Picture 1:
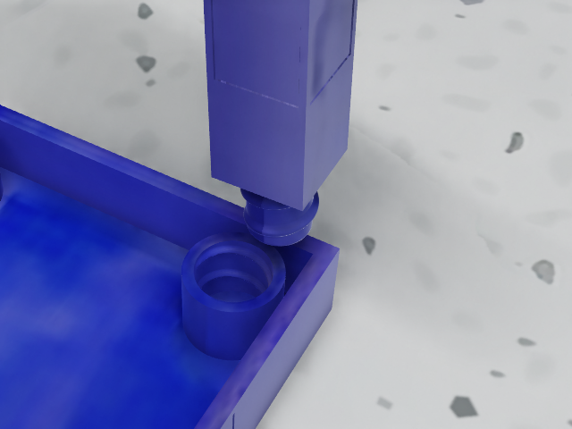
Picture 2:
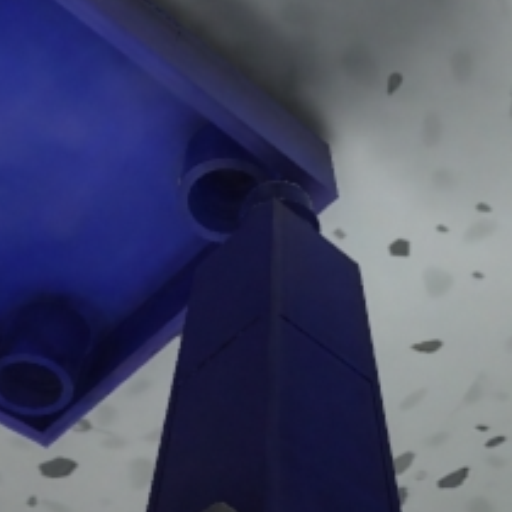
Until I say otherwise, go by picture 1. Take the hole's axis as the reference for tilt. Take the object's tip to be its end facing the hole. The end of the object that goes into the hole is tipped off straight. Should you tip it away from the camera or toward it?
away
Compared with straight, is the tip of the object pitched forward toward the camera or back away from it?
The tip is pitched forward toward the camera.
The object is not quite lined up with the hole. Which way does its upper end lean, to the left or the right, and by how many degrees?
To the left, 2°
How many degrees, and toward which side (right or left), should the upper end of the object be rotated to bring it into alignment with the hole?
2° to the right
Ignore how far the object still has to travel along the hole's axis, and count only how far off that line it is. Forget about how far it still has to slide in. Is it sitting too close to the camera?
No
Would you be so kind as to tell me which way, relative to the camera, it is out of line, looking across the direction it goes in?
Away from the camera
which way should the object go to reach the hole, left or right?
left
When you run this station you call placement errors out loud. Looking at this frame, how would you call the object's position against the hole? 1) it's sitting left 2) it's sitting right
2
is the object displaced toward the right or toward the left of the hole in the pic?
toward the right
